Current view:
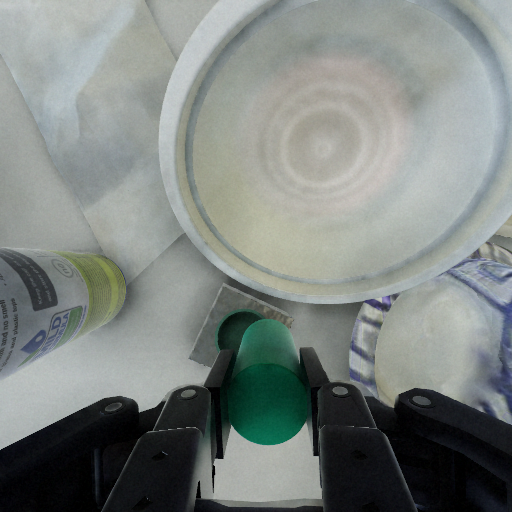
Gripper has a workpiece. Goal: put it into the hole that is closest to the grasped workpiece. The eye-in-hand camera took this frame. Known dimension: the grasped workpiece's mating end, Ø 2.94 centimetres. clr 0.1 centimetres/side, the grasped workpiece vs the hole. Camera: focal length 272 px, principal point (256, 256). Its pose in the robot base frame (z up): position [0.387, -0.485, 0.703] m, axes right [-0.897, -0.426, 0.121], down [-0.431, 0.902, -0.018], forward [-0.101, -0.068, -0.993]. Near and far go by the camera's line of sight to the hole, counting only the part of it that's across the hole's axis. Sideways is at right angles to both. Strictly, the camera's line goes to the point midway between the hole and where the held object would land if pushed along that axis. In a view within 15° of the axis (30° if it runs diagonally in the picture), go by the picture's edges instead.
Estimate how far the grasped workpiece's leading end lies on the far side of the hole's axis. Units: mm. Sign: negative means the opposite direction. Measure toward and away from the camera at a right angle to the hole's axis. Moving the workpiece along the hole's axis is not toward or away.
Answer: 6

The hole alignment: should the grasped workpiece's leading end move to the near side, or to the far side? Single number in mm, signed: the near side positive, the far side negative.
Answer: 6

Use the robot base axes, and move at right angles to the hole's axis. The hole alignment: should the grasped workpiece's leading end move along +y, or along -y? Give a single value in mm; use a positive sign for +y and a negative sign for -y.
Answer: 5

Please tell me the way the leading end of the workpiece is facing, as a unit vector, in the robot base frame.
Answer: [-0.13, -0.12, -0.98]

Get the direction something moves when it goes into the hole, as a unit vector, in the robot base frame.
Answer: [0.00, 0.00, -1.00]

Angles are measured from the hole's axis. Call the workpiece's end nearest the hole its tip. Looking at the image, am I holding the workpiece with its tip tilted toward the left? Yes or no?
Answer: No

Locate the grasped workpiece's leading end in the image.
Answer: (267, 344)

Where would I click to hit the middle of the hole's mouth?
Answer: (243, 337)

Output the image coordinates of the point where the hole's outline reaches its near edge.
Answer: (233, 313)

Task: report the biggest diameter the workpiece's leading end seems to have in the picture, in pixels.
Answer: 52 px

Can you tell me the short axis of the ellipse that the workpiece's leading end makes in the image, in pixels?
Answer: 51 px

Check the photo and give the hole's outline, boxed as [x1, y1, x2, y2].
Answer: [217, 311, 269, 363]

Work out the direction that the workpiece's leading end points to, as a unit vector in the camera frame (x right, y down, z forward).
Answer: [0.05, -0.03, 1.00]

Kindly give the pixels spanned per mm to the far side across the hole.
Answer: 1.6

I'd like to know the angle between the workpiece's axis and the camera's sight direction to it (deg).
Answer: 20°

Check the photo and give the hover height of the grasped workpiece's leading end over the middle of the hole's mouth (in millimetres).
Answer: 12 mm

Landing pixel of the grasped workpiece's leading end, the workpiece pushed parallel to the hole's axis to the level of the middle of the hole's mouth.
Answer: (264, 338)

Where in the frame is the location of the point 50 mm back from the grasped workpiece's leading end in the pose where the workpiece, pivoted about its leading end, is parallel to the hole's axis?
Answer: (289, 384)
